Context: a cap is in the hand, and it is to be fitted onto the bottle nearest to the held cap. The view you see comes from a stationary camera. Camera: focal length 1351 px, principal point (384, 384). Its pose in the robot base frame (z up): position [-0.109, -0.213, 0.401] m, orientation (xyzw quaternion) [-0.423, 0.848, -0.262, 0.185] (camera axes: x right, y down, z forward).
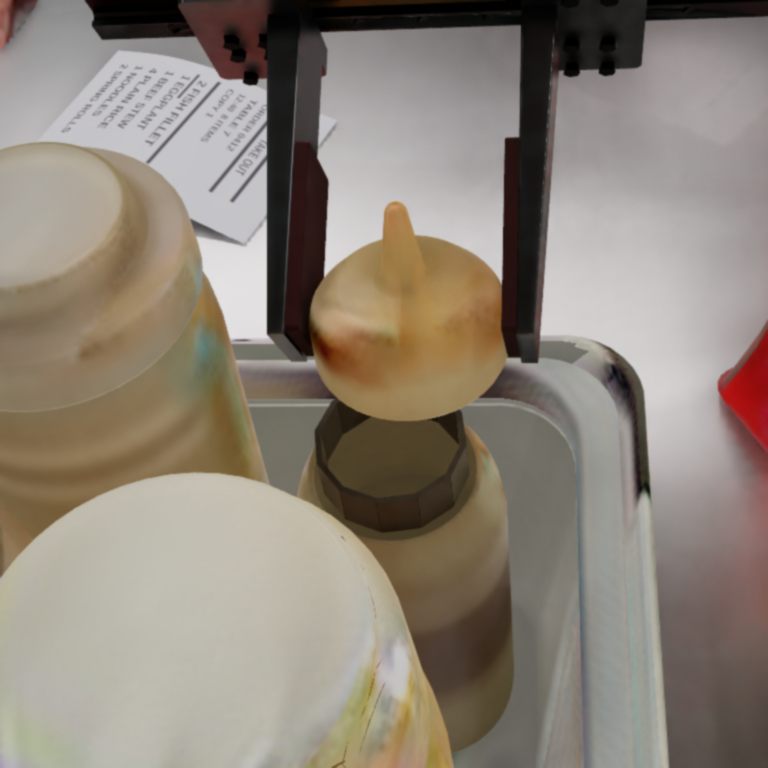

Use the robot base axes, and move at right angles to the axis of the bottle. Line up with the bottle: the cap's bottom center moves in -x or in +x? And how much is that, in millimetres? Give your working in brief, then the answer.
Move right ≈ -7.7 mm, along [-0.49, -0.87, 0.00]
Move away from the camera ≈ 0.1 mm, along [0.87, -0.49, 0.00]
x: -7.7 × -0.49 + 0.1 × 0.87 = 3.9 mm
So: 3.9 mm +x
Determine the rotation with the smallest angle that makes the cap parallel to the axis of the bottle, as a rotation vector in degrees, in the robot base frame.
[-2, -4, 0]
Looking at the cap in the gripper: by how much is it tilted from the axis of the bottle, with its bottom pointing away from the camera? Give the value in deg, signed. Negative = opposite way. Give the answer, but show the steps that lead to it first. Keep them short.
If it were straight, the cap would be seen about 39° from end-on
It's seen about 43° from end-on
Its top leans 43 - 39 = 4° away from the camera, so its bottom points toward the camera
So: -4
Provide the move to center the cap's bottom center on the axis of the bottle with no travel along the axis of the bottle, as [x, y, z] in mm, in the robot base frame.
[3.9, 6.7, 0.0]
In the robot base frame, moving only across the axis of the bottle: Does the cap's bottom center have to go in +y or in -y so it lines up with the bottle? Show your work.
Move right ≈ -7.7 mm, along [-0.49, -0.87, 0.00]
Move away from the camera ≈ 0.1 mm, along [0.87, -0.49, 0.00]
y: -7.7 × -0.87 + 0.1 × -0.49 = 6.6 mm
So: +y
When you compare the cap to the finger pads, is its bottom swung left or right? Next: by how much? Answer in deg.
1 deg left
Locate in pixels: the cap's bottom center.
(412, 349)
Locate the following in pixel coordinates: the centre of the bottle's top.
(389, 437)
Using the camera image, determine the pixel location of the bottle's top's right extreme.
(465, 427)
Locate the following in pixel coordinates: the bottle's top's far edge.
(382, 377)
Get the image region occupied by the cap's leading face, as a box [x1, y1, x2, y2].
[315, 281, 508, 423]
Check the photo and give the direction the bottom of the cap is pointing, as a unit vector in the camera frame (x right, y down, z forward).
[0.10, 0.66, 0.74]
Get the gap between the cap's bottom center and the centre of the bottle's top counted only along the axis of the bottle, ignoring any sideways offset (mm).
32.2
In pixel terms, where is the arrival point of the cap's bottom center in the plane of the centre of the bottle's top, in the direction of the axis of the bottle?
(422, 433)
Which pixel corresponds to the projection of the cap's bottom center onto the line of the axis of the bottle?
(376, 353)
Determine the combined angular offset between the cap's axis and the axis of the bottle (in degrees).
5
